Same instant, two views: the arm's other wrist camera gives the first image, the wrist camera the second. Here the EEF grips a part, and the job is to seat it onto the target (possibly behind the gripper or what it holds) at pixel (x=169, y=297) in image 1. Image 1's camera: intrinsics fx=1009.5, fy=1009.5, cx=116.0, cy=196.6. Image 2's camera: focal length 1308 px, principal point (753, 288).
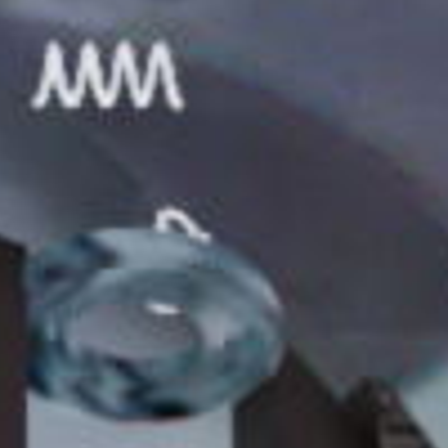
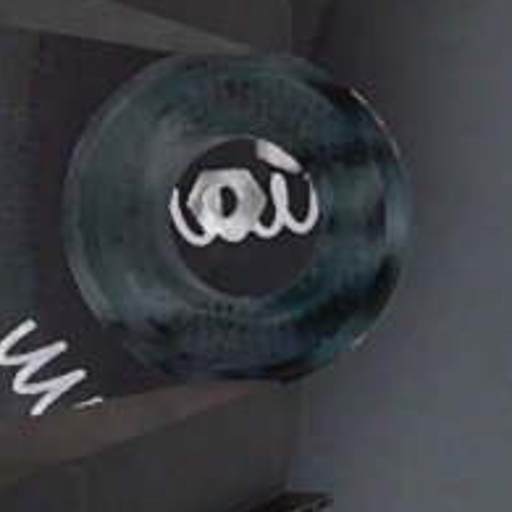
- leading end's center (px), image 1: (138, 320)
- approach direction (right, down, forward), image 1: [0.04, -0.72, 0.70]
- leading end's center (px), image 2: (250, 218)
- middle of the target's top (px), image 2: (219, 199)
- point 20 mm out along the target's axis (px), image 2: (156, 196)
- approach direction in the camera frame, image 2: [0.00, -0.05, 1.00]
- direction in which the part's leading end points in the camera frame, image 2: [0.00, -0.04, 1.00]
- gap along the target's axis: 3 mm
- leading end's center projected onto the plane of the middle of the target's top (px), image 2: (257, 218)
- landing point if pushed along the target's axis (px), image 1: (138, 308)
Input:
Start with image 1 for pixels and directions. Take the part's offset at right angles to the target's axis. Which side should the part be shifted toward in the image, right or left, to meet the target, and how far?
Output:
Right, 5 mm
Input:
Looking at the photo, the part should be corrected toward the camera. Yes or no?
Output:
Yes
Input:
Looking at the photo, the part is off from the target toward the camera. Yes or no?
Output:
No
